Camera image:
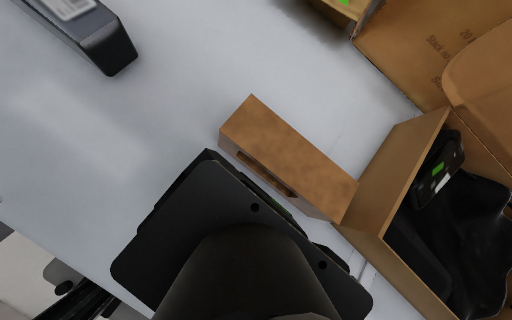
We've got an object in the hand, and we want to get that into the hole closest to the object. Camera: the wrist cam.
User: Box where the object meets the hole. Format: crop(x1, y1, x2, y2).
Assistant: crop(180, 110, 330, 260)
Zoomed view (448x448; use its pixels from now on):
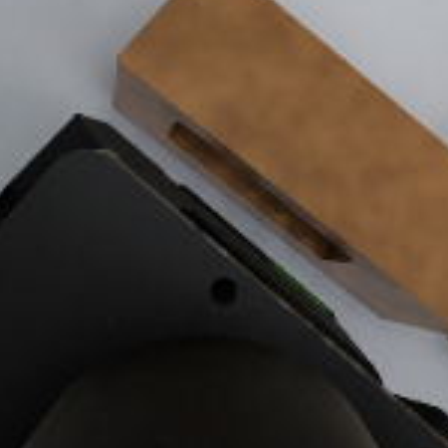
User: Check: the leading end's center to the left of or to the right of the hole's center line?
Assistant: right
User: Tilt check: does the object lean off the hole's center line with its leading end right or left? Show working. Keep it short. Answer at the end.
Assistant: Leading end at [253, 249]
10 mm back along its center line: [235, 272]
If it were straight, that would be at [236, 273]
The difference has a component of 1.5 px left
At about 2.97 px/mm, that's 1.5 / 2.97 = 0.5 mm
Its tail end leans asin(0.5 / 10) = 3° that way, so its leading end points right
Answer: right
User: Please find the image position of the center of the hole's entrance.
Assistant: [256, 196]
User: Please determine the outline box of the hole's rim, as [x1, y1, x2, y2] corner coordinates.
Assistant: [165, 118, 359, 262]
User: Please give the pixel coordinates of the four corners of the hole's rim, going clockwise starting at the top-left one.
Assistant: [177, 118], [359, 262], [322, 260], [165, 136]
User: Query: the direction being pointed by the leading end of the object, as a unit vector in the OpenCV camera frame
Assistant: [0.62, -0.73, 0.29]
